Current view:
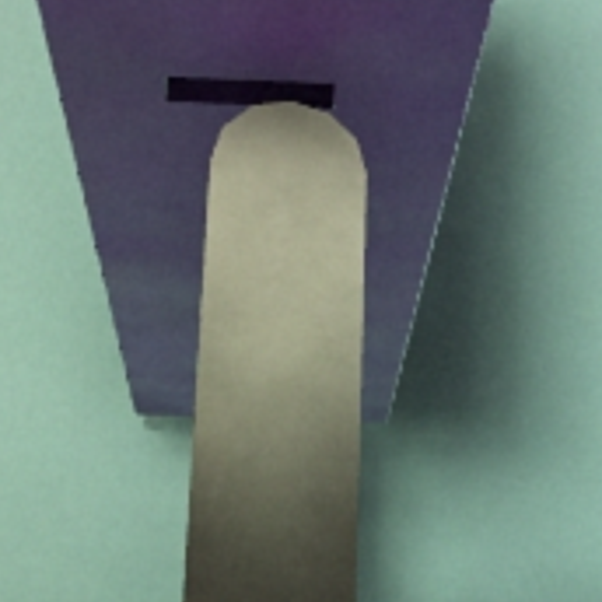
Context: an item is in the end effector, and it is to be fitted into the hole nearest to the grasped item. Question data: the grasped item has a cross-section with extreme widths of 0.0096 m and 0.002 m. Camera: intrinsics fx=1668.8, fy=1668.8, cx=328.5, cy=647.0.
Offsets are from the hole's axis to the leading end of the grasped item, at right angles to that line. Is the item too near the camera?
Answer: Yes

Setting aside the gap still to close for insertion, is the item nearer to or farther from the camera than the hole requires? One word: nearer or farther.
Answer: nearer

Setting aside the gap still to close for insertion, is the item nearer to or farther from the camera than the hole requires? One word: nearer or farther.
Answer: nearer

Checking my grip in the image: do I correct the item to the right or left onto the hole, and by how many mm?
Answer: Left, 2.6 mm

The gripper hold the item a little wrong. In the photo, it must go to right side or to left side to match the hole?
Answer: Left side

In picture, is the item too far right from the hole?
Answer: Yes

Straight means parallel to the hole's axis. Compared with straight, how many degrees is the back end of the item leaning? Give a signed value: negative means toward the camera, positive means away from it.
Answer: -10°

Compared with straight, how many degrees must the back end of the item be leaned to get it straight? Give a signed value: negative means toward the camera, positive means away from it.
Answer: +10°

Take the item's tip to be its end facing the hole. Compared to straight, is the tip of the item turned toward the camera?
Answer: No

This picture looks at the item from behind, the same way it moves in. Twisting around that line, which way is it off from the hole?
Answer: Clockwise.

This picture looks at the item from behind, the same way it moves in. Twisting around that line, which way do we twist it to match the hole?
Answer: Counterclockwise.
